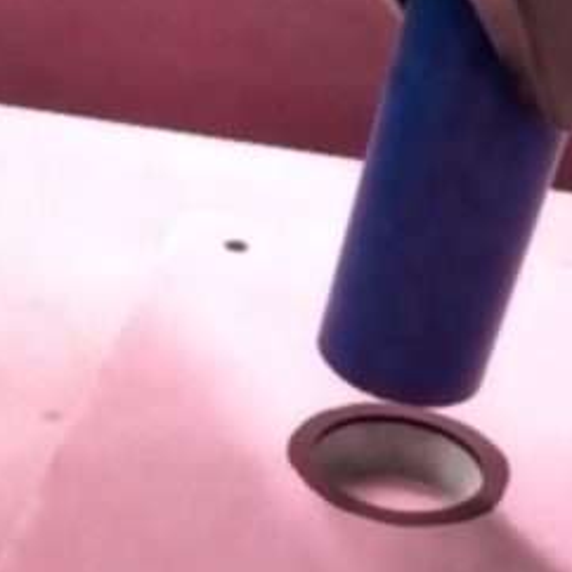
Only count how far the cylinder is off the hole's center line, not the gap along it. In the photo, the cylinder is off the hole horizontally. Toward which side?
The left side
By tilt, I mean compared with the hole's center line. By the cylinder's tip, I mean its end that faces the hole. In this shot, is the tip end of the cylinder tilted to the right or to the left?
It's tilted to the left.
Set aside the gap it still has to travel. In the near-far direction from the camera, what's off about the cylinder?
It's too near the camera.
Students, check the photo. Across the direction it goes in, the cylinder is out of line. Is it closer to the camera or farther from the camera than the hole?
Closer
